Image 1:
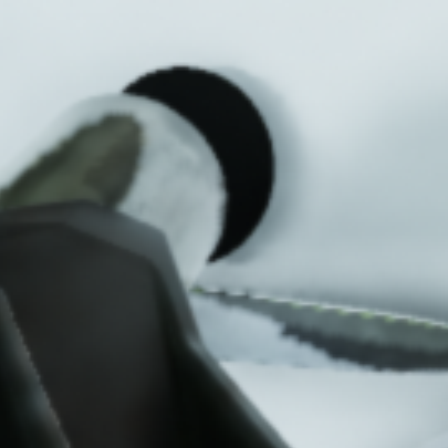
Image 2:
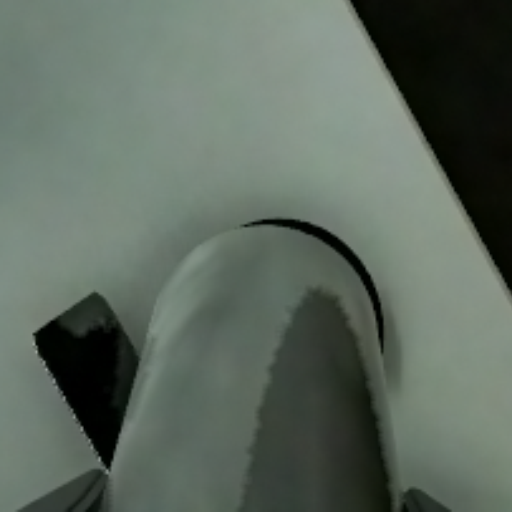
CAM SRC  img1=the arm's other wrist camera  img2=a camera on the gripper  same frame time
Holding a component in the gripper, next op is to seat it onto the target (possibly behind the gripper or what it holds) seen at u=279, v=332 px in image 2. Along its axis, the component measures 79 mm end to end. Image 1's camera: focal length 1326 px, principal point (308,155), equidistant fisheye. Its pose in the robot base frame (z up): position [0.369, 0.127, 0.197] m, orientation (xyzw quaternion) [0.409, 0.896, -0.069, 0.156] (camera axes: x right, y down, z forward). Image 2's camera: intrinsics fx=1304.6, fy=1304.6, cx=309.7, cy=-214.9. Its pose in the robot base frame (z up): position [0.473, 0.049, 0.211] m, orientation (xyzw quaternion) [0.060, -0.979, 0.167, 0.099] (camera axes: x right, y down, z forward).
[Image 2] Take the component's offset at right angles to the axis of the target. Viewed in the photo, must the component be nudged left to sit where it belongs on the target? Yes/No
No

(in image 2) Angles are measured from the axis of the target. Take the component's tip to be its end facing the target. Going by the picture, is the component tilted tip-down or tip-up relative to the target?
tip-up

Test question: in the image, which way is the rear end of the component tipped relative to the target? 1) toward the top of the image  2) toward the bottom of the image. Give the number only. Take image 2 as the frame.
2

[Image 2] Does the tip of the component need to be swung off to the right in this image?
No.
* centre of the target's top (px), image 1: (178,167)
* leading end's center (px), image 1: (125,193)
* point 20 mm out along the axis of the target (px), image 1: (120,169)
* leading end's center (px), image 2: (263,339)
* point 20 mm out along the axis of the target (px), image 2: (307,343)
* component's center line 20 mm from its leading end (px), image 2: (260,405)
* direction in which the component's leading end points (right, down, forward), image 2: [-0.01, 0.01, 1.00]
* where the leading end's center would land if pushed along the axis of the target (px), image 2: (248,332)
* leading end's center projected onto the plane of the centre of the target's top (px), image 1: (162,190)

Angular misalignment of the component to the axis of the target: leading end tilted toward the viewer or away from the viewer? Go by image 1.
away

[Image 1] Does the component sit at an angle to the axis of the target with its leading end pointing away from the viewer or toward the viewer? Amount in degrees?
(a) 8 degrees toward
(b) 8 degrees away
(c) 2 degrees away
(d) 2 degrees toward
b

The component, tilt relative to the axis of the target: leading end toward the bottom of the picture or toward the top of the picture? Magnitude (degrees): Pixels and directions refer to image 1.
20 degrees up
